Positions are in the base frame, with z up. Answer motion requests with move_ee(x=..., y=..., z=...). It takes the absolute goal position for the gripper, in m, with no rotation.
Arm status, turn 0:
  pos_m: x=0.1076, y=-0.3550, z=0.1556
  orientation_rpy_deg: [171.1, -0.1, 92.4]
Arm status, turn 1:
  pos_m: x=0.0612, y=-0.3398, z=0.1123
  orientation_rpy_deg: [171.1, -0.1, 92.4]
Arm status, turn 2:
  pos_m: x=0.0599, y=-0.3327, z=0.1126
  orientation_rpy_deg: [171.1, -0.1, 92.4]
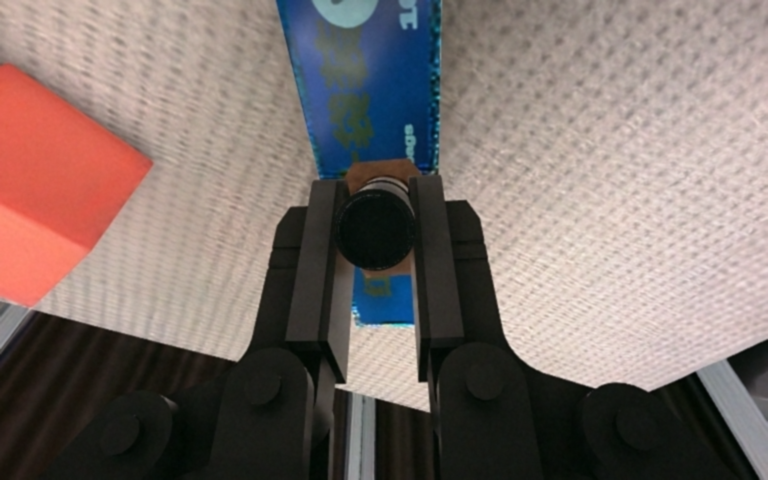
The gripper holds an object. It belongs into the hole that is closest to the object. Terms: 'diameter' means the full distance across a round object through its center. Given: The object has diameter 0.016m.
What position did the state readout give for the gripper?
x=0.0599, y=-0.3327, z=0.1126
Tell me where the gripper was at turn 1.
x=0.0612, y=-0.3398, z=0.1123
